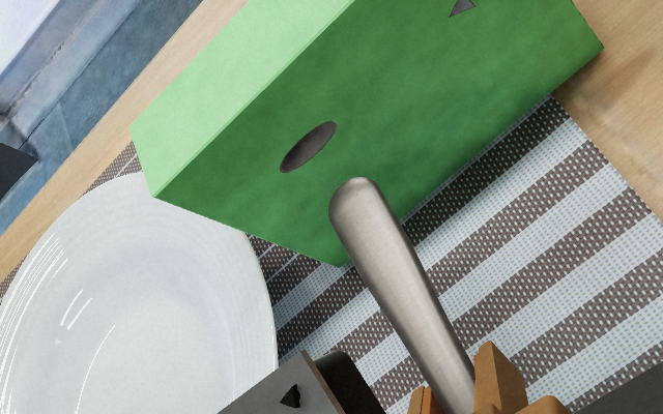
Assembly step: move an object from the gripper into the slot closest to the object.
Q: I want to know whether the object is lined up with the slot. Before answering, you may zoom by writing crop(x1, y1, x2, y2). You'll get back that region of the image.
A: crop(200, 50, 500, 350)
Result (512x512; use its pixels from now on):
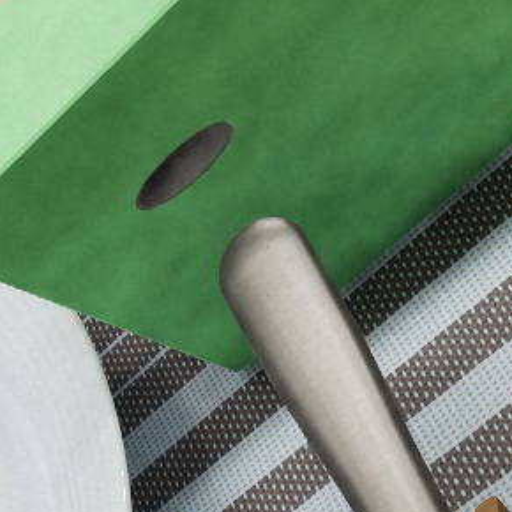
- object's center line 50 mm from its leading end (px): (372, 463)
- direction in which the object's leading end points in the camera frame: [-0.42, -0.79, 0.45]
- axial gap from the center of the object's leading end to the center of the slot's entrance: 16.8 mm
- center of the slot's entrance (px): (183, 167)
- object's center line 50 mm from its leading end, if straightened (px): (363, 450)

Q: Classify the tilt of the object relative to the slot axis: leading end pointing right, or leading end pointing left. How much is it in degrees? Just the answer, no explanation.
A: left, 0.5°

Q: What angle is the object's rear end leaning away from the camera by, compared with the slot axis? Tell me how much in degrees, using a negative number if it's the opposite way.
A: 8.3
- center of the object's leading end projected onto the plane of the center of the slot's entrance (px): (210, 167)

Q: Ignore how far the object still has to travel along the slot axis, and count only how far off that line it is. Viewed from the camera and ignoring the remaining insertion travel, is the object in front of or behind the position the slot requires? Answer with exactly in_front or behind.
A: behind
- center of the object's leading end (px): (243, 229)
